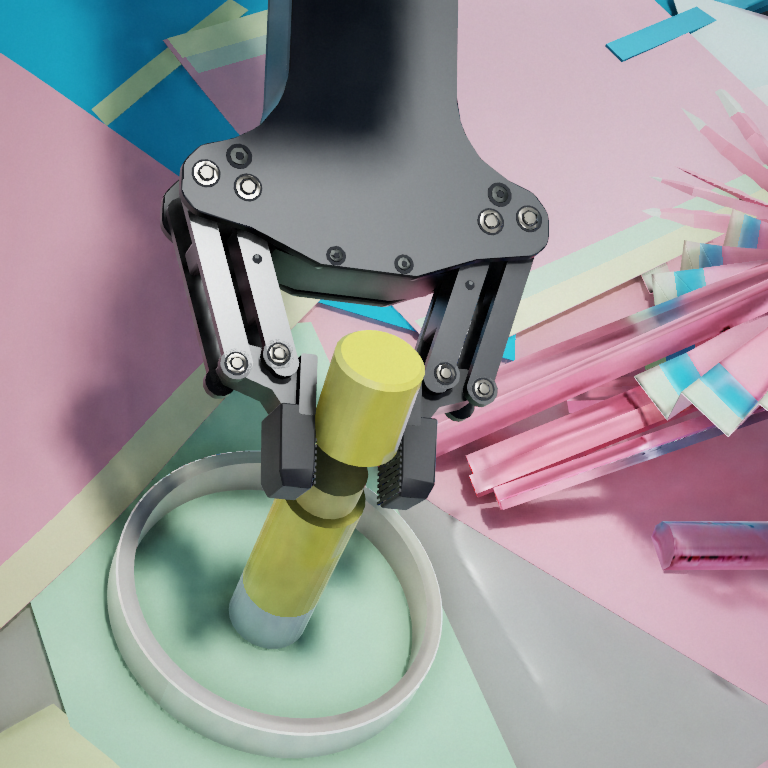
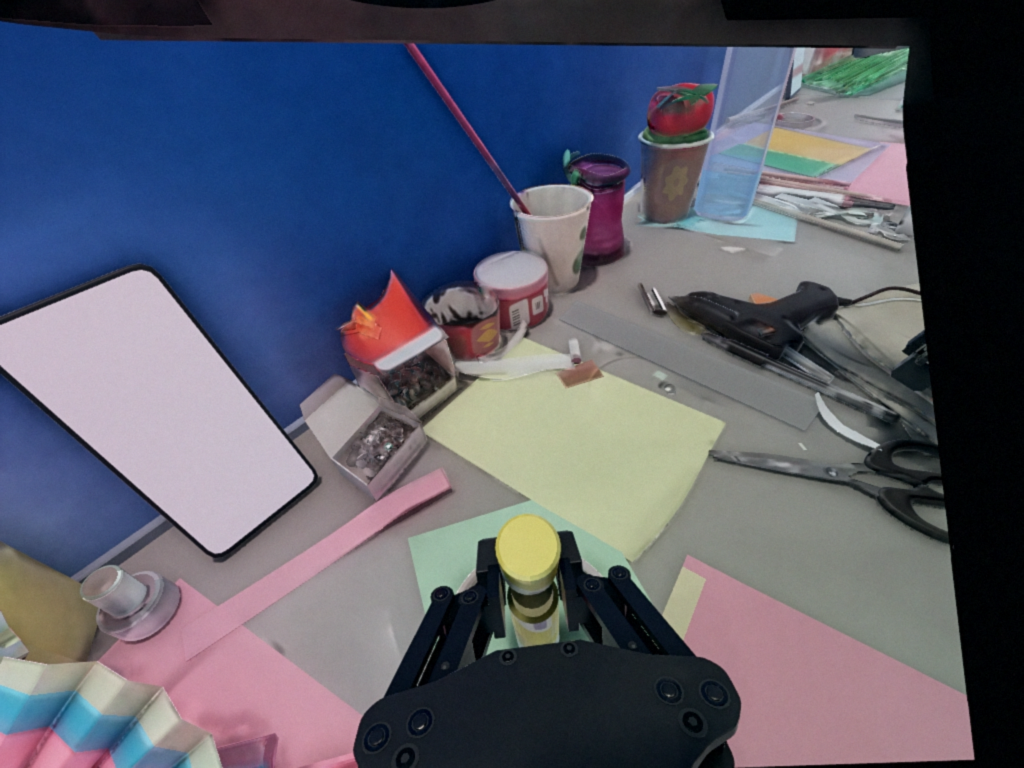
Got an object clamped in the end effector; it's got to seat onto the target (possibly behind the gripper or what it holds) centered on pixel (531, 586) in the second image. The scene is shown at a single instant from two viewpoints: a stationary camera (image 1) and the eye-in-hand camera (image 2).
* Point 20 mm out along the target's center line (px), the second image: (528, 564)
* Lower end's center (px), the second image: (528, 563)
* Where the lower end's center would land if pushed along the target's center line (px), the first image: (336, 476)
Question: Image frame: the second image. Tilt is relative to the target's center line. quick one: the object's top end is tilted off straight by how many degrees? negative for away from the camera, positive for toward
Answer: +10°
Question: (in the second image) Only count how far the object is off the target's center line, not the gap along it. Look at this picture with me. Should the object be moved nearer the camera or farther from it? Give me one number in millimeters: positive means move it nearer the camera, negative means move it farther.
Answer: +2.2 mm
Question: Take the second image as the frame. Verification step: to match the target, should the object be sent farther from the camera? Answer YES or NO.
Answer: NO
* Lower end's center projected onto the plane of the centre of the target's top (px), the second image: (531, 580)
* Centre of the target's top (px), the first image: (335, 468)
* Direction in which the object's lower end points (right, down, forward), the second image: [0.05, 0.58, 0.81]
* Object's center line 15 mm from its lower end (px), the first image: (371, 387)
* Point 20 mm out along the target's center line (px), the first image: (359, 416)
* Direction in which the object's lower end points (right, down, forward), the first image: [-0.25, 0.75, 0.62]
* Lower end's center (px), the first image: (354, 435)
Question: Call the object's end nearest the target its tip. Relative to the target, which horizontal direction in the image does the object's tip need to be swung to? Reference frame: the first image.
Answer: Left
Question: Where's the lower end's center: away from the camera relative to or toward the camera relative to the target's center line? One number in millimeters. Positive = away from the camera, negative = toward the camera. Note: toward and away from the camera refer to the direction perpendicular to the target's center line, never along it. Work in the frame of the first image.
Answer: -2.0
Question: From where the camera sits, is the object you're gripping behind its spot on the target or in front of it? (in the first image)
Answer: In front
